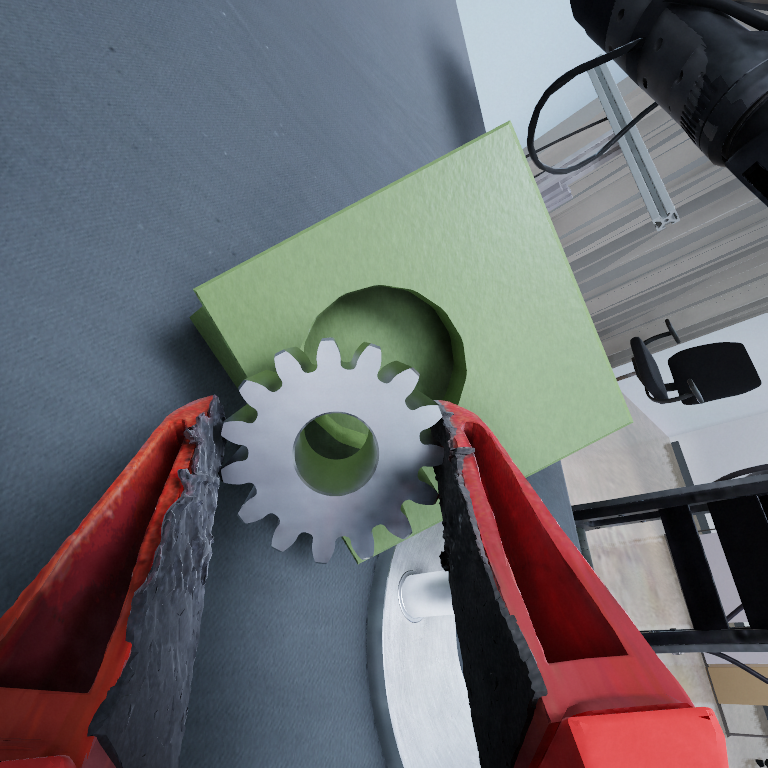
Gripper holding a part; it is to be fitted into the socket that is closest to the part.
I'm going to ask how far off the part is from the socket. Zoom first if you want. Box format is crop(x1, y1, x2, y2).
crop(100, 90, 540, 530)
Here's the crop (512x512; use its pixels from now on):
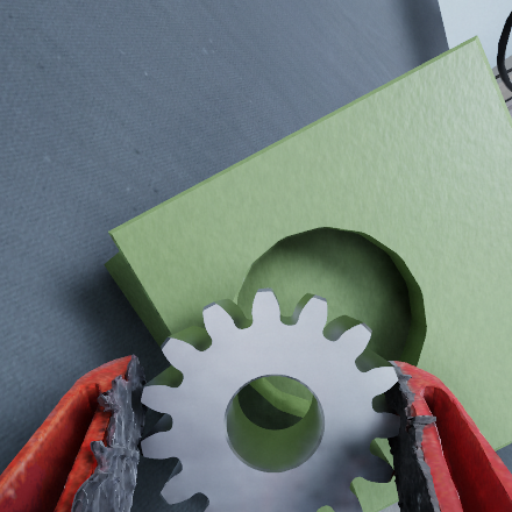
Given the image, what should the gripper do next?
Swing the part's rear end 6 deg toward the bottom of the picture, pivoting on its leading end. Shift the part 12.0 mm right and 11.3 mm toward the top of the picture. Then slide it straight in.
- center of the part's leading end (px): (275, 393)
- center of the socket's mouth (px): (329, 327)
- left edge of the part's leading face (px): (168, 395)
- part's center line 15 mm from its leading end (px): (275, 409)
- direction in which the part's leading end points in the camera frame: [-0.09, -0.10, 0.99]
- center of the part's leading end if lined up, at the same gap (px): (334, 337)
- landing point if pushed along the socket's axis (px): (276, 378)
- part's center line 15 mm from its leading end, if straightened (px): (274, 417)
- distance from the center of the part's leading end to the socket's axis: 16.5 mm
